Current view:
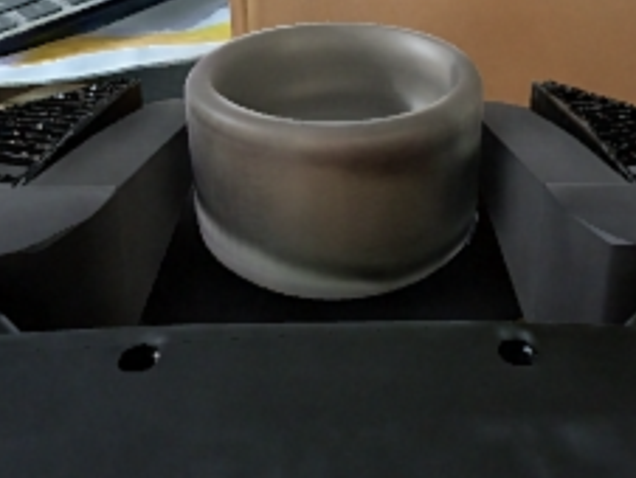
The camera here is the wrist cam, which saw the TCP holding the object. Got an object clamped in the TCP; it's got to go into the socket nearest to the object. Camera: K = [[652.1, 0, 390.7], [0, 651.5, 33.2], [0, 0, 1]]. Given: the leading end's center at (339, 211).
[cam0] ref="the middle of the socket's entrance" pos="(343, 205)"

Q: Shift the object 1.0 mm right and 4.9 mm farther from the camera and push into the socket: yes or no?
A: Yes. It's already straight, so go ahead.
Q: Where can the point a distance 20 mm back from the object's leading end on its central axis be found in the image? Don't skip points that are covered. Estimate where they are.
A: (338, 133)
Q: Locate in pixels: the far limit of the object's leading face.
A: (338, 147)
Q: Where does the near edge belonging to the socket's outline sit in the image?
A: (344, 299)
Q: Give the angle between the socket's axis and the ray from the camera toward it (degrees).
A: 57
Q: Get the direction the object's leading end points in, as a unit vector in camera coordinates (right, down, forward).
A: [-0.02, 0.94, 0.33]
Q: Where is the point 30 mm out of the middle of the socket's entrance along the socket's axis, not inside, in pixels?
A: (342, 88)
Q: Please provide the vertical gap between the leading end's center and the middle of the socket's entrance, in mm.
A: 1.5
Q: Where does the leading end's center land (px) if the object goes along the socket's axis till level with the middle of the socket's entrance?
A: (339, 217)
